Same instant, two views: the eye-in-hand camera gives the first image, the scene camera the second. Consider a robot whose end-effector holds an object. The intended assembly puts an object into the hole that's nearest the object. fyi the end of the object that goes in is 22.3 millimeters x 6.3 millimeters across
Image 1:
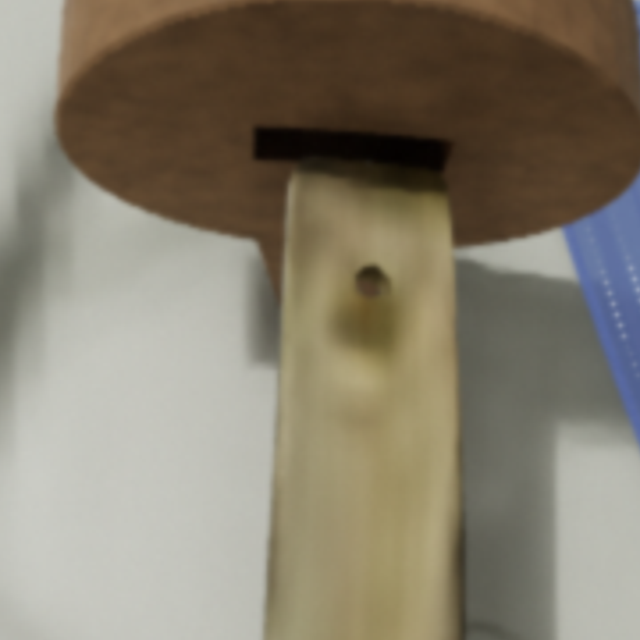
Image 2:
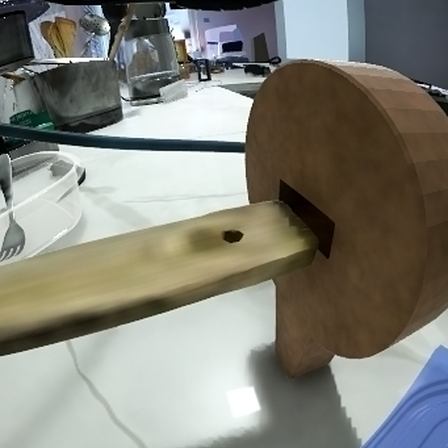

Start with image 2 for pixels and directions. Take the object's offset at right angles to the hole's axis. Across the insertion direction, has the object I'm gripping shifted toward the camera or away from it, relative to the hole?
It has shifted toward the camera.

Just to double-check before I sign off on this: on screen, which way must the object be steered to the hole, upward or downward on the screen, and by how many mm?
Upward, 3.2 mm

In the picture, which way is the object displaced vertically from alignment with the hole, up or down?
Down

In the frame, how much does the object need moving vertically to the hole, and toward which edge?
3.2 mm, toward the top edge

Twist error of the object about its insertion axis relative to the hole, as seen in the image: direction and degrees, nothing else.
clockwise 5°

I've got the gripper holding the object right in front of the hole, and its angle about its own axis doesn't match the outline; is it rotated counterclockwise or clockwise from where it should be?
It's rotated 5° clockwise from where it should be.

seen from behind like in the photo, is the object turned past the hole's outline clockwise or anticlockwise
clockwise
